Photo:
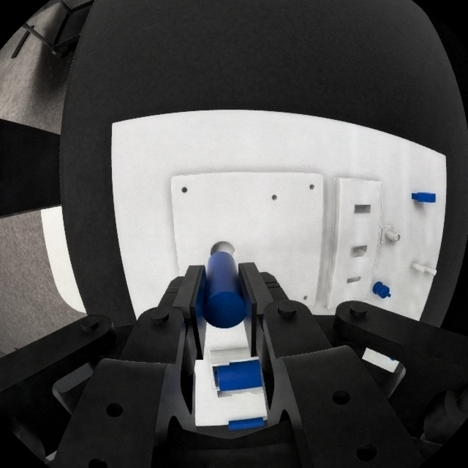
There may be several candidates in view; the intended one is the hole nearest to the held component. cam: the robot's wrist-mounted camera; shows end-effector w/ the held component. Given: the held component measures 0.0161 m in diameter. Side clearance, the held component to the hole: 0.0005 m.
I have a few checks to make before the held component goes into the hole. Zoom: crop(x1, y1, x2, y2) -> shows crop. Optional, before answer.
crop(150, 200, 280, 330)
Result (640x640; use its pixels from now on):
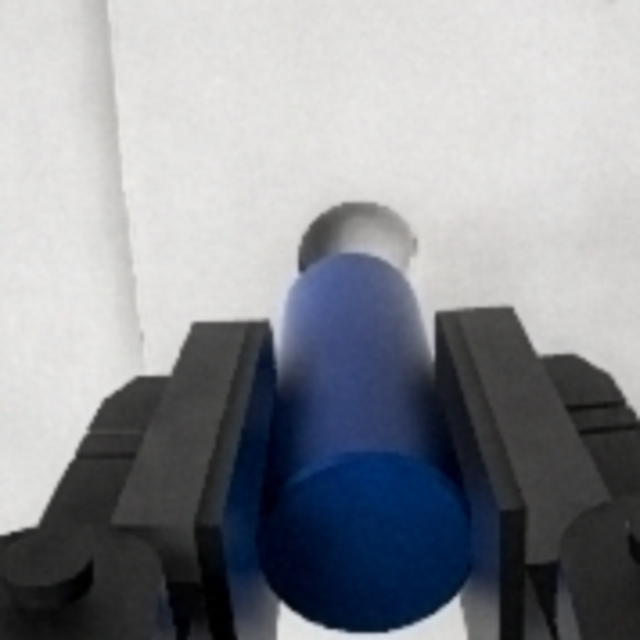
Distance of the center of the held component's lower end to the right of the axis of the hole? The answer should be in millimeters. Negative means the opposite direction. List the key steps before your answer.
Leading end at (351, 317), hole at (359, 261)
Gap along the axis ≈ 26.7 mm
Pushed straight in, it lands at (343, 250)
Its miss has a component of 14.2 px to the left
Scale that way ≈ 7.01 px/mm
Offset = 14.2 / 7.01 = 2.0 mm
=> -2.0
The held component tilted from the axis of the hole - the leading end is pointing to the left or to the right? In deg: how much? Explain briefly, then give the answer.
Leading end at (351, 317)
30 mm back along its center line: (359, 433)
If it were straight, that would be at (367, 438)
The difference has a component of 6.9 px to the left
At about 11.2 px/mm, that's 6.9 / 11.2 = 0.6 mm
Its rear end leans asin(0.6 / 30) = 1° that way, so its leading end points to the right
=> Right, 1°
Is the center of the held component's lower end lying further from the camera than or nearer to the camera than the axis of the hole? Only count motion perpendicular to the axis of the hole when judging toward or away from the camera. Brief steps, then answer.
Leading end at (351, 317), hole at (359, 261)
Gap along the axis ≈ 26.7 mm
Pushed straight in, it lands at (343, 250)
Its miss has a component of 13.1 px nearer to the camera
Scale that way ≈ 6.71 px/mm
Offset = 13.1 / 6.71 = 2.0 mm
=> Nearer
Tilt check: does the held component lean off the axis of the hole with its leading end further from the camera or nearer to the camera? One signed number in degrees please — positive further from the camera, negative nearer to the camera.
1
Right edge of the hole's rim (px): (419, 252)
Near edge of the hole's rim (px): (350, 202)
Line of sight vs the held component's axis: 20°
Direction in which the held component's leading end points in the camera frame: [-0.08, -0.20, 0.98]
